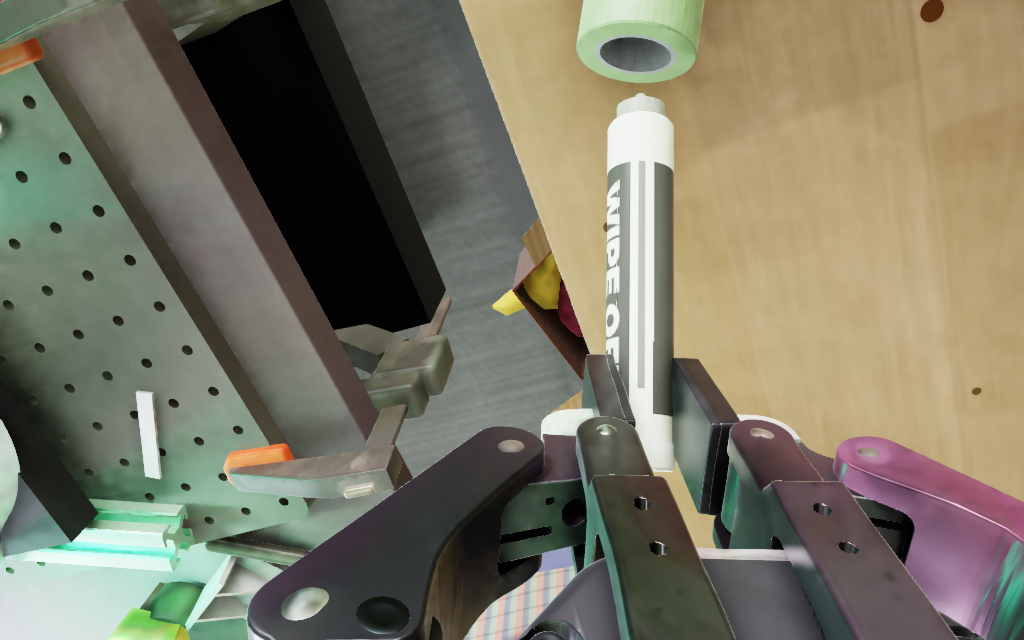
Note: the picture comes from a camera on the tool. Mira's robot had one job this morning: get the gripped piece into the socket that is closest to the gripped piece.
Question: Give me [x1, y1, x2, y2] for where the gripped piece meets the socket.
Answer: [500, 0, 920, 420]
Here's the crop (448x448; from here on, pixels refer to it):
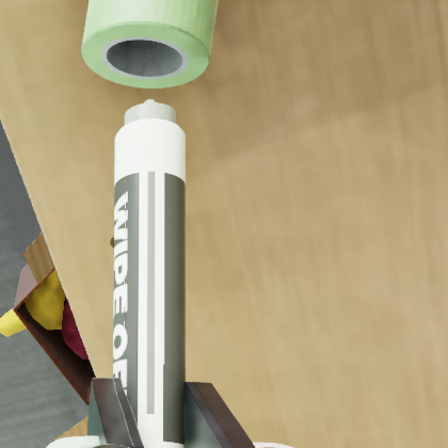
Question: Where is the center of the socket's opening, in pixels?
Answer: (144, 58)
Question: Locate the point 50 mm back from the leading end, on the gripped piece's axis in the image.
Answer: (149, 285)
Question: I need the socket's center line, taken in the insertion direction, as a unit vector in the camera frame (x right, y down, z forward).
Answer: [0.16, -0.98, 0.09]
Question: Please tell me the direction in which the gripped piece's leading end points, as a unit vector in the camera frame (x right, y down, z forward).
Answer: [0.04, -0.98, 0.18]
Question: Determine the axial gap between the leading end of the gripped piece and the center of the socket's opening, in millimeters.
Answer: 13.8 mm
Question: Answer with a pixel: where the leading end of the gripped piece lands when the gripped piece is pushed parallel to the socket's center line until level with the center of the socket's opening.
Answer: (157, 49)
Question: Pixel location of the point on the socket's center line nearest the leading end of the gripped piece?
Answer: (136, 107)
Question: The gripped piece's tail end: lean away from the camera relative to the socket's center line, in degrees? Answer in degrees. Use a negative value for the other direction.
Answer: -4
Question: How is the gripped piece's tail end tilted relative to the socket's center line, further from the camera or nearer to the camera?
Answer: nearer
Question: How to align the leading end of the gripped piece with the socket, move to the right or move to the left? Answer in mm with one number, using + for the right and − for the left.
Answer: -3.1
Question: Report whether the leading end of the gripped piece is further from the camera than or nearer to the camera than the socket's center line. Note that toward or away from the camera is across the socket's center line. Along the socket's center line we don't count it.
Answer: nearer
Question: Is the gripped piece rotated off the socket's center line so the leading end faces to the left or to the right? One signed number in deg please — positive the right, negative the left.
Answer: -7
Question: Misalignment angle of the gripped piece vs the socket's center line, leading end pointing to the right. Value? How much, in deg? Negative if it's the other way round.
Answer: -7
